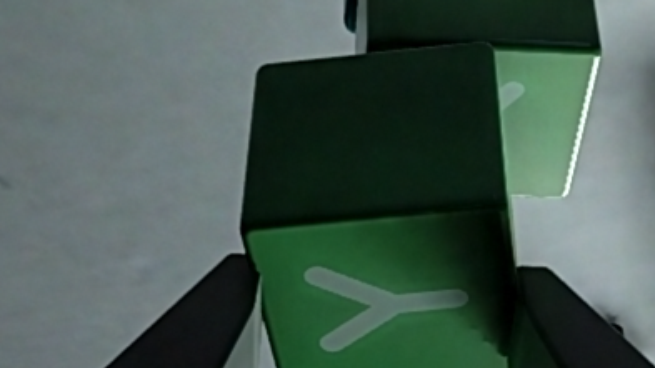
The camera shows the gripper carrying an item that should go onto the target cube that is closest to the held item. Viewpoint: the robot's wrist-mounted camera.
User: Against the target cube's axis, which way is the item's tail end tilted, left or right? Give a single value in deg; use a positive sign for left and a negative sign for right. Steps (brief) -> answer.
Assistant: Leading end at (389, 140)
20 mm back along its center line: (389, 250)
If it were straight, that would be at (391, 265)
The difference has a component of 1.3 px left
At about 8.53 px/mm, that's 1.3 / 8.53 = 0.2 mm
Its tail end leans asin(0.2 / 20) = 1° that way, so its leading end points right
Answer: 1
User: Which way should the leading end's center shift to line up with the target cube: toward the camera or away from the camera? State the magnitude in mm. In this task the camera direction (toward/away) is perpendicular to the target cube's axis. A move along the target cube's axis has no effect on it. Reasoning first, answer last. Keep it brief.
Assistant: Leading end at (389, 140), target cube at (474, 126)
Gap along the axis ≈ 2.6 mm
Pushed straight on, it lands at (388, 125)
Its miss has a component of 4.1 px toward the camera
Scale that way ≈ 5.31 px/mm
Offset = 4.1 / 5.31 = 0.8 mm
Answer: Away, 0.8 mm
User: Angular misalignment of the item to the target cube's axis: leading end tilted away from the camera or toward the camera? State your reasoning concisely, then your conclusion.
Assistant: Leading end at (389, 140)
20 mm back along its center line: (389, 250)
If it were straight, that would be at (391, 265)
The difference has a component of 14.1 px toward the camera
At about 5.26 px/mm, that's 14.1 / 5.26 = 2.7 mm
Its tail end leans asin(2.7 / 20) = 8° that way, so its leading end points away from the camera
Answer: Away
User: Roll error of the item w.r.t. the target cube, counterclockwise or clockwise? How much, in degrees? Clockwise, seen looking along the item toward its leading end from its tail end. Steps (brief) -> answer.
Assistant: Across its leading end, its midline runs from (274, 151) to (504, 129)
Matched to the target cube, that would run from (273, 134) to (503, 146)
So it's rolled about 11° counterclockwise
Answer: Counterclockwise, 11°
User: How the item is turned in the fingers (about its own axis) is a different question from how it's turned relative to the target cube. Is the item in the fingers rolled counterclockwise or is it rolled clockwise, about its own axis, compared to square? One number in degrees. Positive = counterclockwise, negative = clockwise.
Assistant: 11
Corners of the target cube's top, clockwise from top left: (366, 39), (606, 49), (570, 202), (354, 196)
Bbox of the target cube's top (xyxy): [354, 39, 606, 202]
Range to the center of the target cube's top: 20.2 cm
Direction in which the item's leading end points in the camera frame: [-0.05, -0.65, 0.76]
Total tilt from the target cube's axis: 8°
